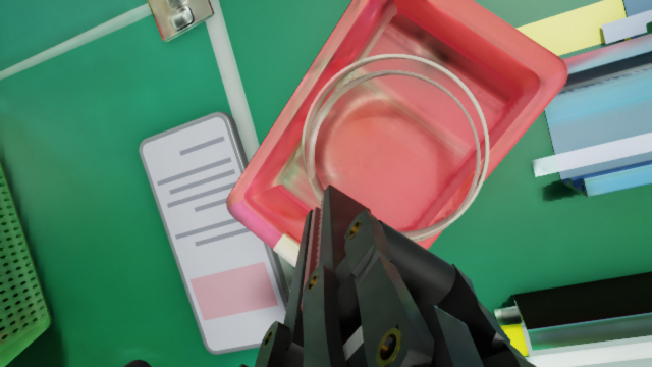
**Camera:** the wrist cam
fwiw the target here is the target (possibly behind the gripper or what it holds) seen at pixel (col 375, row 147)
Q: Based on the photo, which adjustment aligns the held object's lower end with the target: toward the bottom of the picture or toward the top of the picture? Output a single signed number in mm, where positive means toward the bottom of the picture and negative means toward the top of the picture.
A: -2.6
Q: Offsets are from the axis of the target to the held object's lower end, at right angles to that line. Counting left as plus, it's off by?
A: -9.1 mm
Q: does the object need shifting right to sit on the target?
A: no
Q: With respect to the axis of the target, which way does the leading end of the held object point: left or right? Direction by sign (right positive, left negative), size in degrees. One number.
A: 3
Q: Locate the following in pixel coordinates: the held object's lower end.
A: (392, 155)
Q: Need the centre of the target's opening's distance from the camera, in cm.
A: 20.3 cm
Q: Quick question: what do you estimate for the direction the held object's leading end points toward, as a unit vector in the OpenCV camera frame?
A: [0.32, -0.19, 0.93]
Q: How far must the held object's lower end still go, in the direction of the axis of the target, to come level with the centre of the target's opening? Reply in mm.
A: Unclear from nearly end-on: about 0 to 21 mm. A look from the side would help.
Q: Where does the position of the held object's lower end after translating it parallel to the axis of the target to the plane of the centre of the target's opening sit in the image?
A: (394, 153)
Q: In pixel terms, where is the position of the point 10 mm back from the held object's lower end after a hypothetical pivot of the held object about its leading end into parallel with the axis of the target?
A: (389, 157)
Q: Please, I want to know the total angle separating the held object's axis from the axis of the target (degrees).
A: 4°
